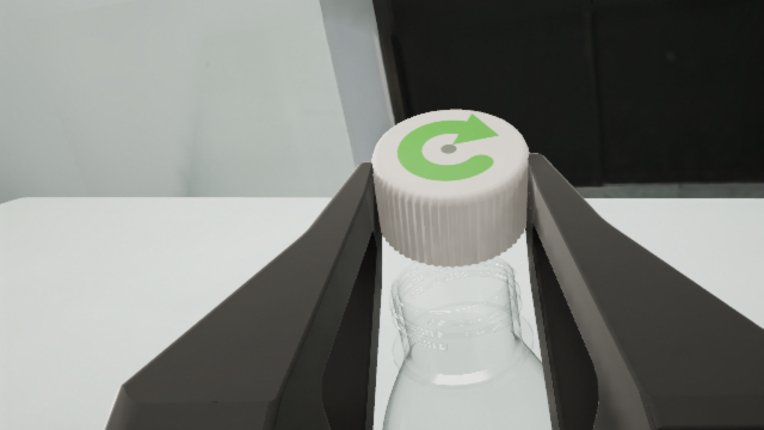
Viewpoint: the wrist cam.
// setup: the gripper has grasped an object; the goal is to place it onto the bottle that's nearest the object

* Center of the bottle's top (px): [451, 278]
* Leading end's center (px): [452, 214]
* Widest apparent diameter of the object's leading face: 150 px
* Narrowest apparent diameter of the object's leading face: 98 px
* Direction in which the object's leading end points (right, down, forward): [0.11, 0.75, 0.65]

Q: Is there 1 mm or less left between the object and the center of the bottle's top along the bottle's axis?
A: No
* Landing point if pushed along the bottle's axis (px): [462, 278]
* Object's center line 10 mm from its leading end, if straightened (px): [445, 170]

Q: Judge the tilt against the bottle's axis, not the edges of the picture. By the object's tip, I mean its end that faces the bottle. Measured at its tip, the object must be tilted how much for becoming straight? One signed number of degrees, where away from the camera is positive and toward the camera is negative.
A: -17°

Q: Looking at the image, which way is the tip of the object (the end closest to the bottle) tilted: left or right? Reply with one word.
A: left

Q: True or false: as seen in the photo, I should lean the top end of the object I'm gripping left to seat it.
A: True
